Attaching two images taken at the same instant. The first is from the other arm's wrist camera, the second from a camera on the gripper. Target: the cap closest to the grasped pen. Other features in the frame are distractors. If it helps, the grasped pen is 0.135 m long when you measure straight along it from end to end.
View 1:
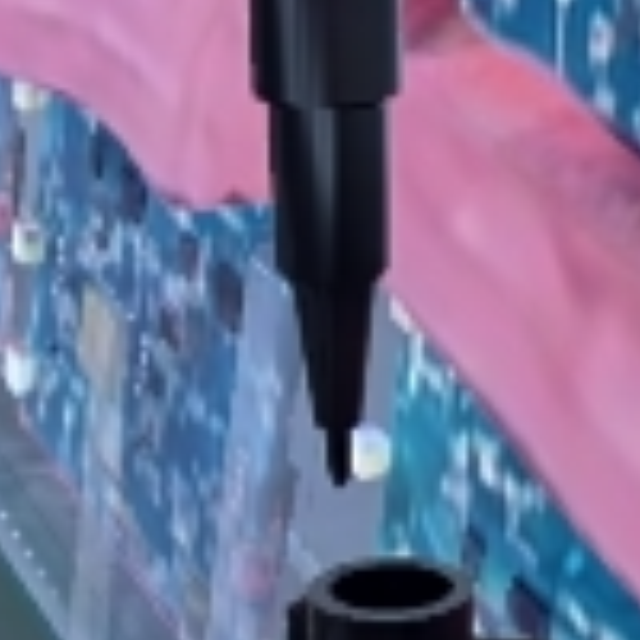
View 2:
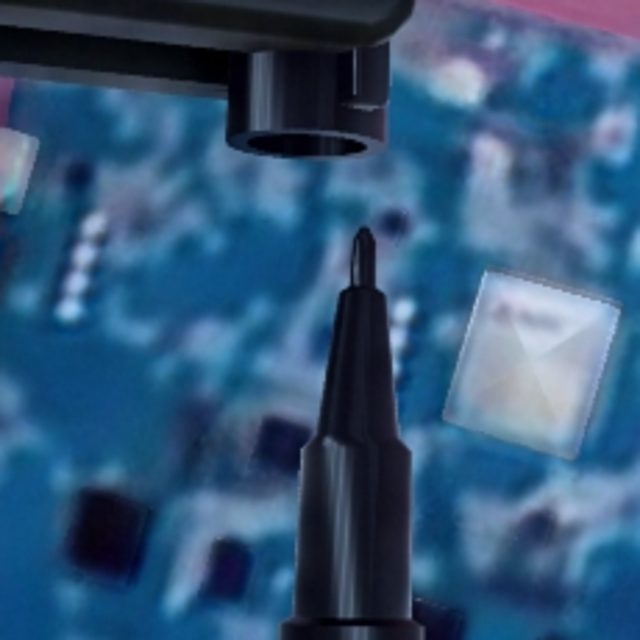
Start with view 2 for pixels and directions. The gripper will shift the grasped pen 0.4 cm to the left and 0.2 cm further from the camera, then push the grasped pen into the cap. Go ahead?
Yes. It's already straight, so go ahead.
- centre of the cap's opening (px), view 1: (391, 589)
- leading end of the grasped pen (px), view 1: (340, 487)
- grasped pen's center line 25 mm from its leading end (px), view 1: (328, 114)
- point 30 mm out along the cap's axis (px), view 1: (375, 140)
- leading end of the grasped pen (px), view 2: (364, 227)
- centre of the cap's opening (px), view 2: (306, 144)
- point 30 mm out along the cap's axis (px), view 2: (287, 586)
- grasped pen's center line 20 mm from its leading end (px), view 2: (354, 526)
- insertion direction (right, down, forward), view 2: [0.03, -1.00, 0.08]
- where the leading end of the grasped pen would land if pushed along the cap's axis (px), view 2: (368, 140)
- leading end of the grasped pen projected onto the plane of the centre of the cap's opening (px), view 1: (344, 568)
